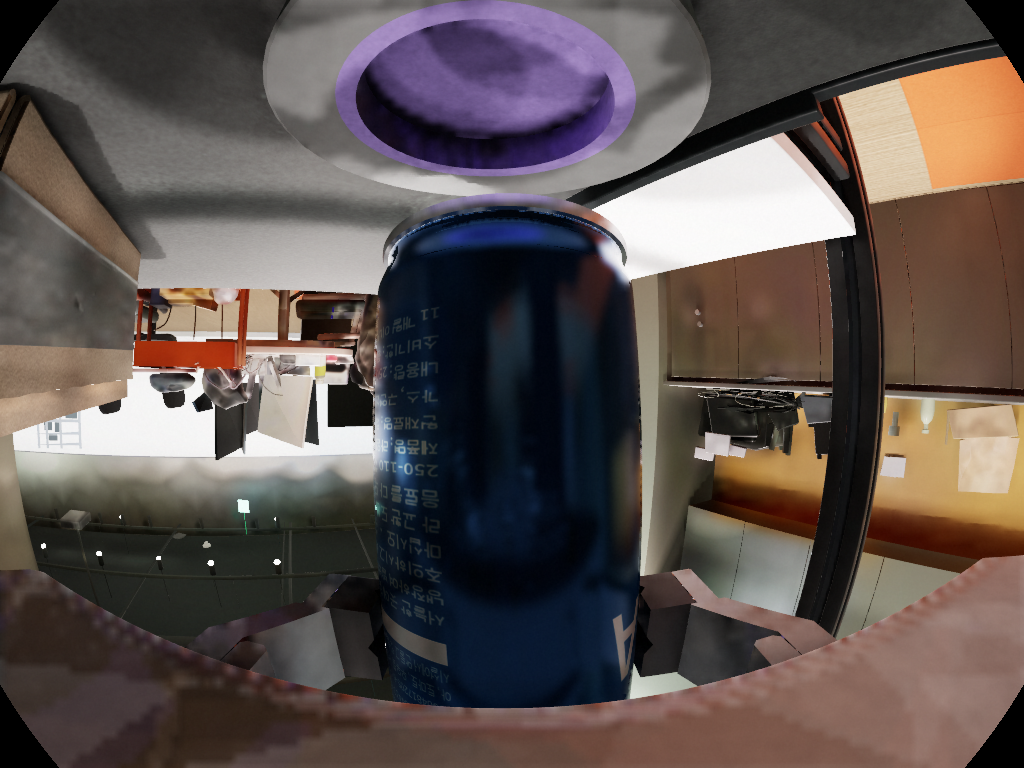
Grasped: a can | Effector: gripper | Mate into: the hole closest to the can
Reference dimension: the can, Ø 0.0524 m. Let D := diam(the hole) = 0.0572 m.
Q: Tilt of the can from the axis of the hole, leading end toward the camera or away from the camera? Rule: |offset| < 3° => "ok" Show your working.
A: If it were straight, the can would be seen about 73° from end-on
It's seen about 65° from end-on
Its rear end leans 73 - 65 = 8° toward the camera, so its leading end points away from the camera
So: away

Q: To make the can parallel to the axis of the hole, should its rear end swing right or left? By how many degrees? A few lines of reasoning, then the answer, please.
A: Leading end at (505, 257)
50 mm back along its center line: (508, 496)
If it were straight, that would be at (501, 489)
The difference has a component of 5.3 px right
At about 4.83 px/mm, that's 5.3 / 4.83 = 1.1 mm
Its rear end leans asin(1.1 / 50) = 1° that way, so its leading end points left
So: 1° left

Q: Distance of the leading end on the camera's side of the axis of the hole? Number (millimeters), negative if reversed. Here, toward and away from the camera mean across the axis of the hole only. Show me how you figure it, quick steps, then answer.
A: Leading end at (505, 257), hole at (484, 111)
Gap along the axis ≈ 33.4 mm
Pushed straight in, it lands at (507, 129)
Its miss has a component of 17.6 px away from the camera
Scale that way ≈ 2.37 px/mm
Offset = 17.6 / 2.37 = 7.4 mm
So: -7.4

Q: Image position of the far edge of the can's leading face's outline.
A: (501, 296)

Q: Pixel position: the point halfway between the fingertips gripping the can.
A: (510, 606)

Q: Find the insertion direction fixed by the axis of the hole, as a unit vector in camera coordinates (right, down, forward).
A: [0.02, -1.00, -0.02]

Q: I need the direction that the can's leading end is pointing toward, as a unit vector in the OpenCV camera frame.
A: [-0.01, -0.99, 0.12]

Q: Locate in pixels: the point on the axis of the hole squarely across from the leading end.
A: (478, 246)
